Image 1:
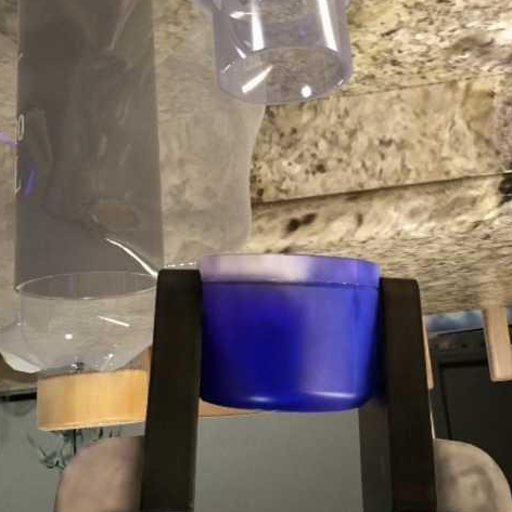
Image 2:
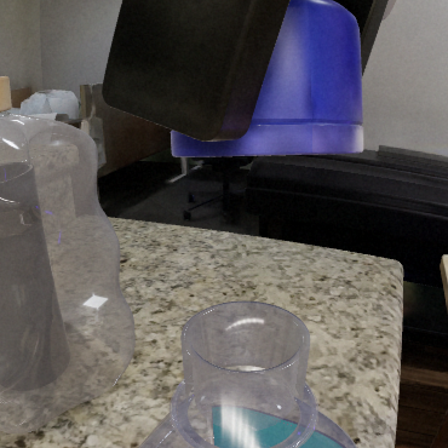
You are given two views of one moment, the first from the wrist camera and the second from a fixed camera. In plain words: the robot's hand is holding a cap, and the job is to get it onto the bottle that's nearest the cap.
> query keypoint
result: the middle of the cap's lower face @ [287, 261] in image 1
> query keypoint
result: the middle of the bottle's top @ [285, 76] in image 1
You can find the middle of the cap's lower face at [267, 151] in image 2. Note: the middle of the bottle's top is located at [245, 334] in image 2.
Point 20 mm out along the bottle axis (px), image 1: [295, 179]
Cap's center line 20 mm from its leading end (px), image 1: [283, 383]
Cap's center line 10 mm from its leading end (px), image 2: [265, 91]
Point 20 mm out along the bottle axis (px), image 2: [248, 239]
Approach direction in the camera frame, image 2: [-0.04, 0.84, 0.54]
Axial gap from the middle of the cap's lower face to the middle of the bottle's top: 35 mm
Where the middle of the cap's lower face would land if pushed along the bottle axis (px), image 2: [259, 329]
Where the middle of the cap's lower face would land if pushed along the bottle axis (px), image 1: [269, 74]
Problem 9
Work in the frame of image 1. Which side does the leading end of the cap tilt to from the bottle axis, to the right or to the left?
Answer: Right
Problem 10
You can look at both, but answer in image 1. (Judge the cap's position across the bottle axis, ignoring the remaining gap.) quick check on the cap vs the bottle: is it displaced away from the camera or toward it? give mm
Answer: toward the camera, 2 mm
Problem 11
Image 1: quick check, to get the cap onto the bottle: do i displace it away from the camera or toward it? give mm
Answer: away from the camera, 2 mm
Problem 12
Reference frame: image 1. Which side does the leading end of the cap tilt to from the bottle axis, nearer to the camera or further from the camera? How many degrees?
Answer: Nearer, 7.1 degrees
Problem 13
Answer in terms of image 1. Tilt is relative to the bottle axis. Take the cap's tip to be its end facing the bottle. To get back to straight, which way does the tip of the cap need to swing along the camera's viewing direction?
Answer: Away from the camera
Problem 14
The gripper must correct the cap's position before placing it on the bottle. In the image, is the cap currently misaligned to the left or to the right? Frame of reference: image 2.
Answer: To the right
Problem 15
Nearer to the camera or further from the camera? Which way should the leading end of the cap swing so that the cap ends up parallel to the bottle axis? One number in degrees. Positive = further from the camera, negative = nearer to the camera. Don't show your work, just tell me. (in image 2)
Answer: 9.6
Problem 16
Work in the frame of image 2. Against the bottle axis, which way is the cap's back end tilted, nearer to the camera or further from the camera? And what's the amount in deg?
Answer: Further, 9.6 degrees
